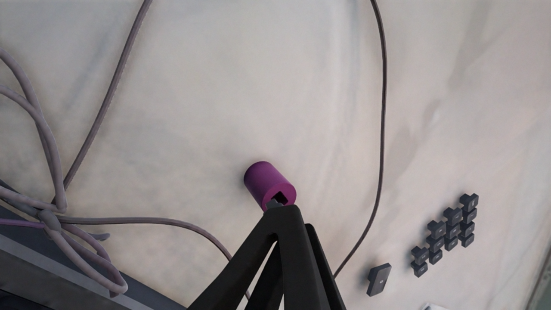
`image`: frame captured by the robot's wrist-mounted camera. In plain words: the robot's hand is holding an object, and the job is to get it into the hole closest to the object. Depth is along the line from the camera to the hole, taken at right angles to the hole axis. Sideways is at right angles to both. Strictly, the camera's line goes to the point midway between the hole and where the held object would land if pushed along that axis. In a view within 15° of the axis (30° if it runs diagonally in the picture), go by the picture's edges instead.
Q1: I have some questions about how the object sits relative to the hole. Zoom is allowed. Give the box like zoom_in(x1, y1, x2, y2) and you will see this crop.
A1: zoom_in(220, 140, 320, 240)
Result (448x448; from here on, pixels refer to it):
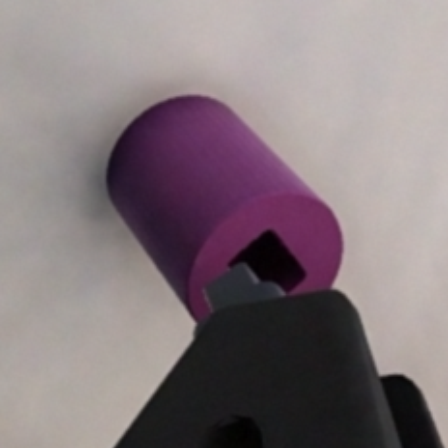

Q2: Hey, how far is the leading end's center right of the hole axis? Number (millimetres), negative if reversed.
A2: -4.2

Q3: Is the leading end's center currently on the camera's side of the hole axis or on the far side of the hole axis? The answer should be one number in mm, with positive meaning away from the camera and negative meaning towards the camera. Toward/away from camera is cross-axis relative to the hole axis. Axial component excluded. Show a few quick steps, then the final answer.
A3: Leading end at [240, 296], hole at [268, 270]
Gap along the axis ≈ 4.9 mm
Pushed straight in, it lands at [222, 272]
Its miss has a component of 27.7 px towards the camera
Scale that way ≈ 6.5 px/mm
Offset = 27.7 / 6.5 = 4.3 mm
=> -4.3

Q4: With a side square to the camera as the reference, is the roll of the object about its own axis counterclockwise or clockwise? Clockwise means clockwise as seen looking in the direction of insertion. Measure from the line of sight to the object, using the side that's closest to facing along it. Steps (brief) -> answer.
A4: Across its leading end, its midline runs from [220, 310] to [261, 282]
Square to the camera, that would run from [217, 307] to [263, 285]
So it's rolled about 12° counterclockwise
=> counterclockwise

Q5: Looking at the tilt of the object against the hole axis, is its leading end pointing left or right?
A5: right

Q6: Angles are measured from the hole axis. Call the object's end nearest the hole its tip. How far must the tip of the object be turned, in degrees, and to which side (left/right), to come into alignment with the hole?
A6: 9 degrees, left

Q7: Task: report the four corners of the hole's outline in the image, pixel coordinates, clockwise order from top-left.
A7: [224, 264], [271, 225], [309, 275], [265, 313]
